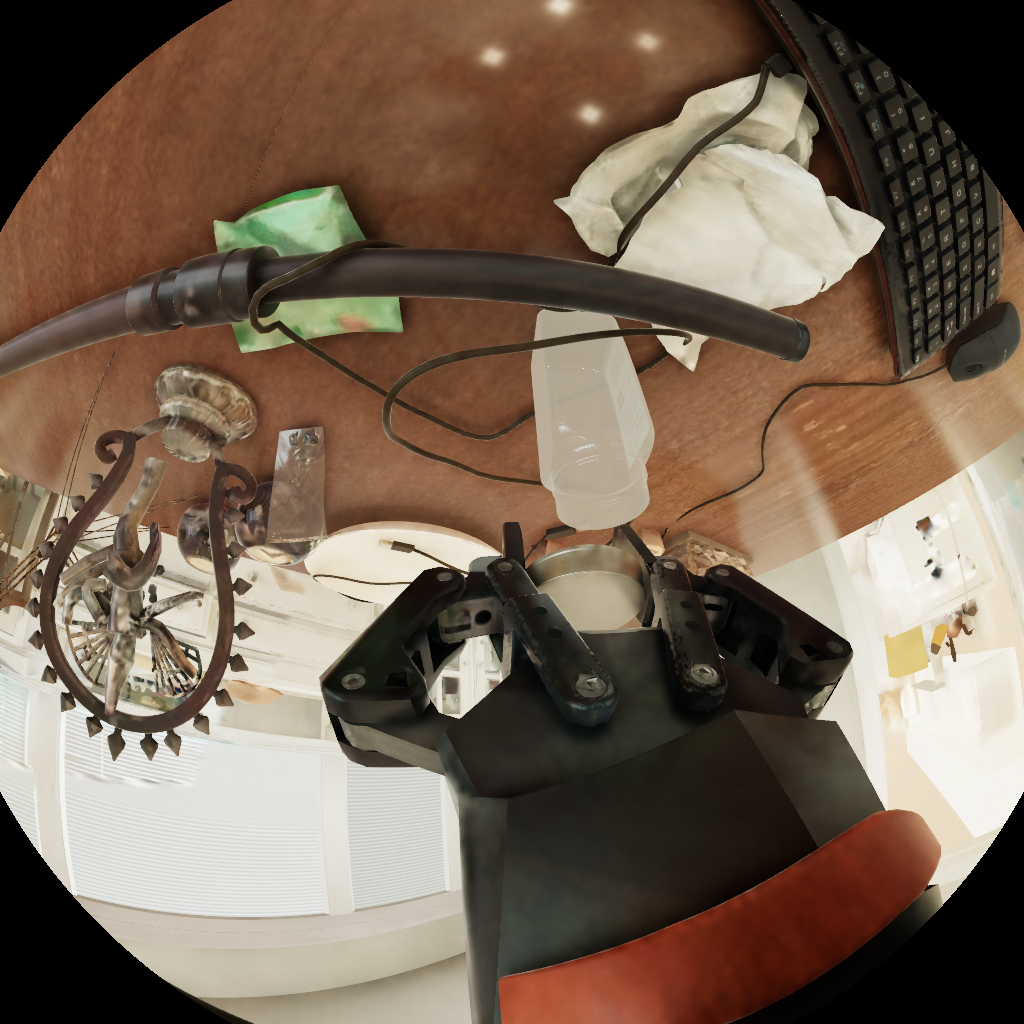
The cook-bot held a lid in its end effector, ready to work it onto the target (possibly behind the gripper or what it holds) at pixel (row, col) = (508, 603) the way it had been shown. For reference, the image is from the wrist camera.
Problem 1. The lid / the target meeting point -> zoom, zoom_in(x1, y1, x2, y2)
zoom_in(430, 390, 730, 690)
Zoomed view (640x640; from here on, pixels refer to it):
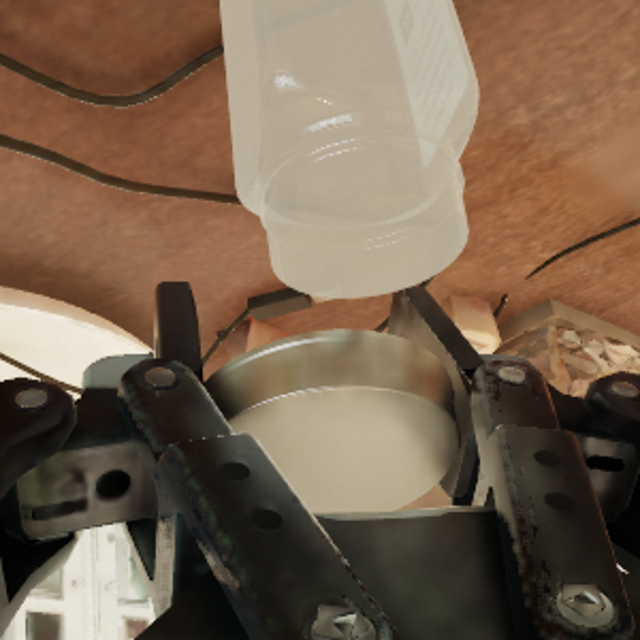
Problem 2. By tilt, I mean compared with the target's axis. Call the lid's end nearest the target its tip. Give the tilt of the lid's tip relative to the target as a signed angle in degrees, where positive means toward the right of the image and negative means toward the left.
-2°
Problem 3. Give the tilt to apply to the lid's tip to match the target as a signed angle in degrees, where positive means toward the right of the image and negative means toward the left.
+2°
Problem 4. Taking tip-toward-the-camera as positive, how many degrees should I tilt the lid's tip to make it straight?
15 degrees
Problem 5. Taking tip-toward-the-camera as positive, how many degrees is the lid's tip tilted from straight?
-15 degrees
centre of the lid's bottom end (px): (320, 414)
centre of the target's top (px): (371, 252)
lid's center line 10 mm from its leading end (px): (327, 465)
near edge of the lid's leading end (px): (302, 329)
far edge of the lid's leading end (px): (334, 480)
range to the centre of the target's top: 15.5 cm
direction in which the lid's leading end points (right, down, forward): [-0.01, -0.70, 0.71]
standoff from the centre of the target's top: 28.3 mm
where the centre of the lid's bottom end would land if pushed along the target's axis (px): (302, 267)
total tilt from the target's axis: 15 degrees
